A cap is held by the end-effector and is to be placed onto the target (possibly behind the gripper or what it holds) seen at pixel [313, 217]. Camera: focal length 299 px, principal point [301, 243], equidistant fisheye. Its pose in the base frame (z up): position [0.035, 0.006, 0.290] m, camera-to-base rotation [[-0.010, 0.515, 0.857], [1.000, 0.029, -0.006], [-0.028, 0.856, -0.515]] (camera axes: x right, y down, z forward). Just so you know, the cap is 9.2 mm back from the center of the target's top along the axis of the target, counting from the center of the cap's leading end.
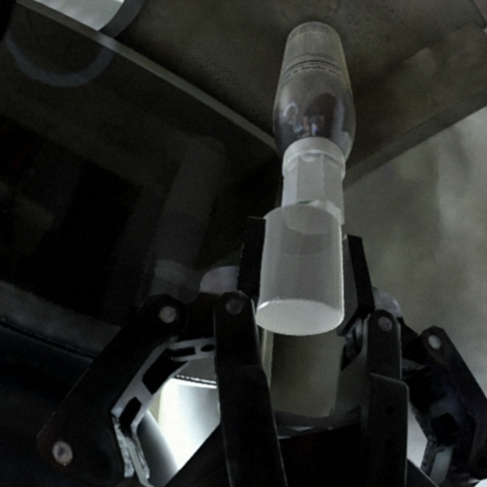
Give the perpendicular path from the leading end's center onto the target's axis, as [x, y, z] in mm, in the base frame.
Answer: [1.2, 5.9, 0.0]
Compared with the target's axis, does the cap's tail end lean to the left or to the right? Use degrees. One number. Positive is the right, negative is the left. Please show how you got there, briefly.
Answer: Leading end at [299, 232]
30 mm back along its center line: [298, 294]
If it were straight, that would be at [297, 297]
The difference has a component of 1.0 px to the right
At about 2.61 px/mm, that's 1.0 / 2.61 = 0.4 mm
Its tail end leans asin(0.4 / 30) = 1° that way, so its leading end points to the left
Answer: 1
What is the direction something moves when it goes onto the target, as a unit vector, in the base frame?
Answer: [0.00, 0.00, -1.00]
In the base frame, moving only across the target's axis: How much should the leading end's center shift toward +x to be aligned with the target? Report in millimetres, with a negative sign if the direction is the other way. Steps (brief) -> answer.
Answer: Move to the right ≈ 5.9 mm, along [-0.01, 1.00, 0.00]
Move further from the camera ≈ 1.2 mm, along [1.00, 0.01, 0.00]
x: 5.9 × -0.01 + 1.2 × 1.0 = 1.1 mm
Answer: 1.1
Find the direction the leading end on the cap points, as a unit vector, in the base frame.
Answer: [0.11, -0.01, -0.99]
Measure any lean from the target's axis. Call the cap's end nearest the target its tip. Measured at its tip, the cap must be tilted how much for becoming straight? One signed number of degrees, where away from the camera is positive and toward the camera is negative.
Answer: -7°
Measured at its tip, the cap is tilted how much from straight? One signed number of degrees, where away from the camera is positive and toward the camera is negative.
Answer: +7°
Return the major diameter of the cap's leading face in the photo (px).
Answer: 82
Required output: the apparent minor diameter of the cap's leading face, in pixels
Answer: 53
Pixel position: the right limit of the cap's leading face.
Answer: [340, 233]
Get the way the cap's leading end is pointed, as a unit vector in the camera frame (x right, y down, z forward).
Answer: [0.02, -0.79, 0.61]
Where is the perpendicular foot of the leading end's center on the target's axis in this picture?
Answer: [313, 234]
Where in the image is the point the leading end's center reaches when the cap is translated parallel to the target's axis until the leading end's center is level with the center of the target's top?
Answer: [300, 215]
